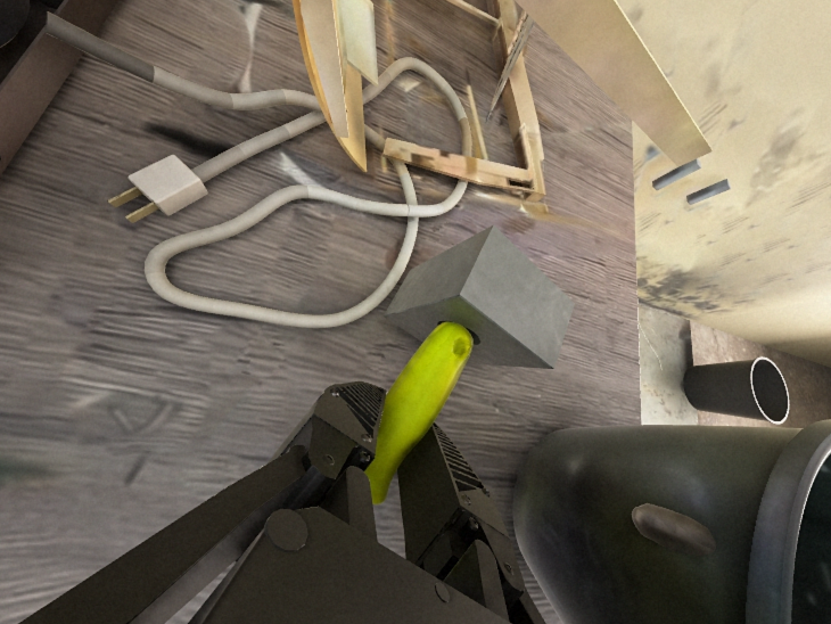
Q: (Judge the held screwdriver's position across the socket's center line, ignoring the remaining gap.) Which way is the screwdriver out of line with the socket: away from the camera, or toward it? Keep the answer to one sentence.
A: It is out of line toward the camera.

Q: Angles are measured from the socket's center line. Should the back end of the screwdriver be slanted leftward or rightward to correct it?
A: It should be slanted rightward.

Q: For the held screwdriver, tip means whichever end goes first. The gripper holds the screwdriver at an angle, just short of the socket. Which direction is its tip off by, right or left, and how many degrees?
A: Right, 7 degrees

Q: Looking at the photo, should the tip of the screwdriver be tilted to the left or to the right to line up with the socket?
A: To the left.
